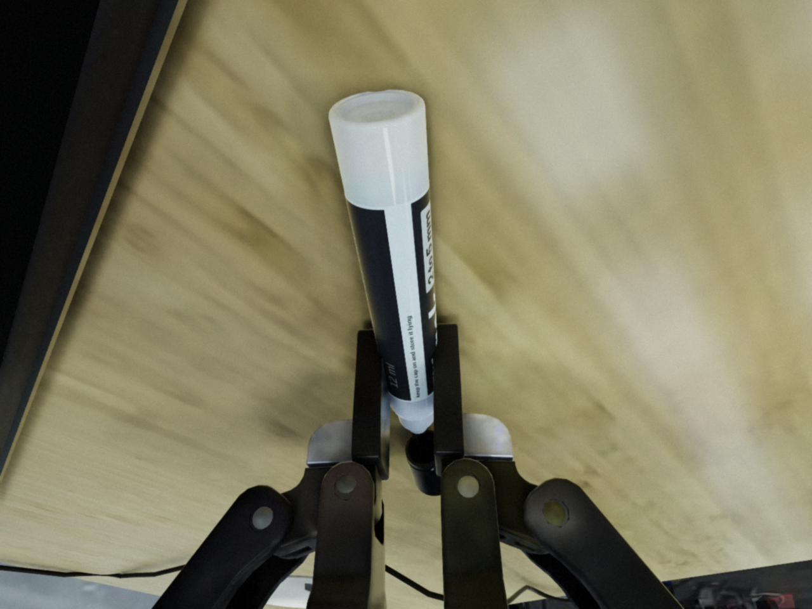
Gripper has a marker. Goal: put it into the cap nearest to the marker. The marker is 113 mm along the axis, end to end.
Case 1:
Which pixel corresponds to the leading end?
(416, 436)

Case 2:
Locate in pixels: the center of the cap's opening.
(424, 447)

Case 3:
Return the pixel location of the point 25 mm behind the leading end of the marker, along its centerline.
(411, 393)

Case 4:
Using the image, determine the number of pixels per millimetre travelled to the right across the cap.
2.7

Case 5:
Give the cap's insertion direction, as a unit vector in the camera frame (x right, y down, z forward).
[0.22, 0.68, 0.69]

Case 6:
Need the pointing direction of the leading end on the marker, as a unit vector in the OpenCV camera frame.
[0.09, 0.73, 0.68]

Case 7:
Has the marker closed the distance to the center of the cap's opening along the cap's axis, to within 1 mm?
no

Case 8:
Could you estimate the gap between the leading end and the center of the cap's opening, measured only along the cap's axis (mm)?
14.5

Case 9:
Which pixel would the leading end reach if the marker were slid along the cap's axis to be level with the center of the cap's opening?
(424, 455)

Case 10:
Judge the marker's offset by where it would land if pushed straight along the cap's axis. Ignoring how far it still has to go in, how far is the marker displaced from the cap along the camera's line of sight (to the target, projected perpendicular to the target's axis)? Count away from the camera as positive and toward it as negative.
-3.0 mm

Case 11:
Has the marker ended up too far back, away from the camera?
No

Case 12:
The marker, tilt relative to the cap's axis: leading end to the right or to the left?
left

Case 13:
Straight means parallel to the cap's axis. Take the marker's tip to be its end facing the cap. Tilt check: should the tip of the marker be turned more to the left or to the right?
right

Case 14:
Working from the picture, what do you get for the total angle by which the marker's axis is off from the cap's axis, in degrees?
8

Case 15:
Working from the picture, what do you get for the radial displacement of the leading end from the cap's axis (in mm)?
3.1
